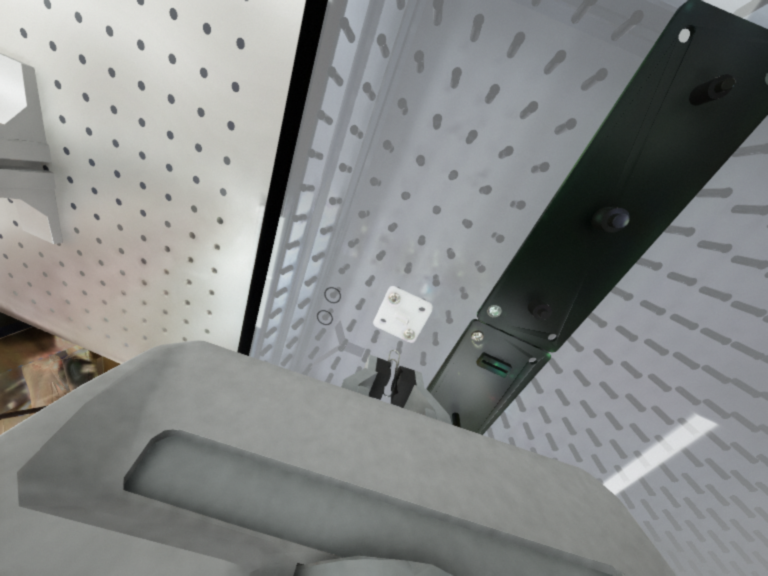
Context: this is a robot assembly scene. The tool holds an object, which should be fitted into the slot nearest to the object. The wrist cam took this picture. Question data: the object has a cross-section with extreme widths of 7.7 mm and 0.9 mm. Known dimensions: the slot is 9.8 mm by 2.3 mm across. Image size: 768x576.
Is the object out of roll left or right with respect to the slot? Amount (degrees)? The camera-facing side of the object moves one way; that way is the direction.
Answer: Hard to tell from this view: somewhere between 11 degrees left and 18 degrees right. A closer look or another angle would help.

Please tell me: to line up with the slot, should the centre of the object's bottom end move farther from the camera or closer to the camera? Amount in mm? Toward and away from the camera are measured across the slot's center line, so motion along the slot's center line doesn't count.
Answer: closer, 6 mm

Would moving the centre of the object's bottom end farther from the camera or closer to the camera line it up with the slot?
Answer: closer

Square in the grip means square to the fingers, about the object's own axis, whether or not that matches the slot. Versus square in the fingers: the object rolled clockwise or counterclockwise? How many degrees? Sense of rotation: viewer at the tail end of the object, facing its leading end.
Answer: Hard to tell from this view: probably between 8 degrees clockwise and 21 degrees counterclockwise. A closer look or another angle would help.

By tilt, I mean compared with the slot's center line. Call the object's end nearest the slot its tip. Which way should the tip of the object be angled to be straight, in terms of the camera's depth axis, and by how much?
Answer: Away from the camera, 17°

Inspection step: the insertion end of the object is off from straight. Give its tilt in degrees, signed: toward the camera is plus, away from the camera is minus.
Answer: 17°
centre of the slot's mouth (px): (401, 320)
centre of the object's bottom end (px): (395, 350)
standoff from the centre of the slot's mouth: 33 mm
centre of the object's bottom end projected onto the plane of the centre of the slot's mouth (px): (400, 326)
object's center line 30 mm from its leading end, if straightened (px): (388, 379)
